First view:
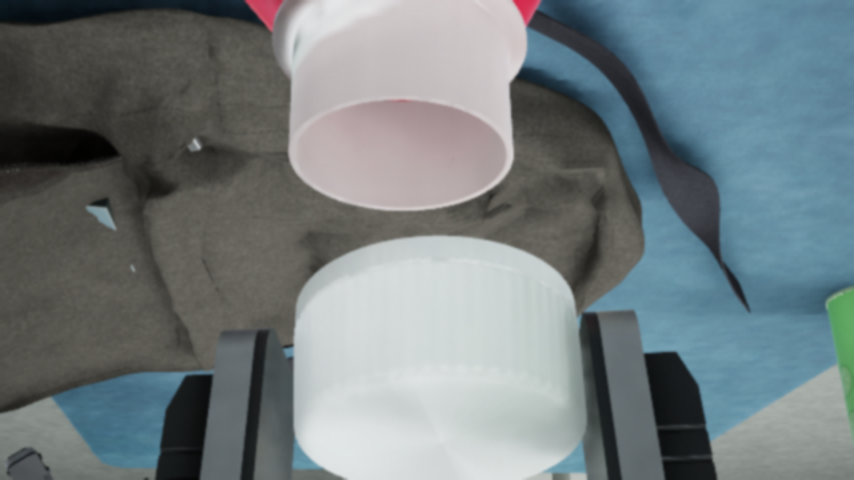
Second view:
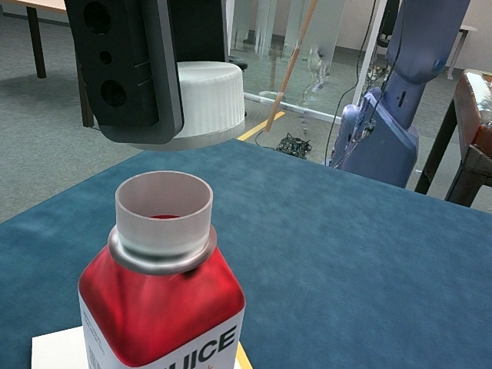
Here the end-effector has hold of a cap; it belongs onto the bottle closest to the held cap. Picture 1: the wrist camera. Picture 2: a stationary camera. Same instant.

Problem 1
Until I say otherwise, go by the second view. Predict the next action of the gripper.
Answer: Swing the cap's back end 9 degrees to the right and 5 degrees nearer to the camera, pivoting on its leading end. Shift the cap 6.0 mm to the left and 2.5 mm nearer to the camera. Then push it straight on.
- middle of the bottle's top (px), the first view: (401, 160)
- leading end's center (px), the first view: (435, 315)
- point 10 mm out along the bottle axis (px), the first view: (401, 219)
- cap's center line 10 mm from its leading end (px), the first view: (437, 376)
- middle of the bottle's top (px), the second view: (165, 192)
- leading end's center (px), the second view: (184, 129)
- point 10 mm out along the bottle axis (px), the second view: (165, 168)
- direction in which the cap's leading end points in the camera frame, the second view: [0.05, 0.89, 0.45]
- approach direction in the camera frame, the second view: [-0.12, 0.86, 0.50]
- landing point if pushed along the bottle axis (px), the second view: (182, 189)
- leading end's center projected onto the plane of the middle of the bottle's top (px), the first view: (433, 173)
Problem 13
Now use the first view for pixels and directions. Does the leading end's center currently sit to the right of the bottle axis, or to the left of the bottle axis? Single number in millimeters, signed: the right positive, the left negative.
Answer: 4.8
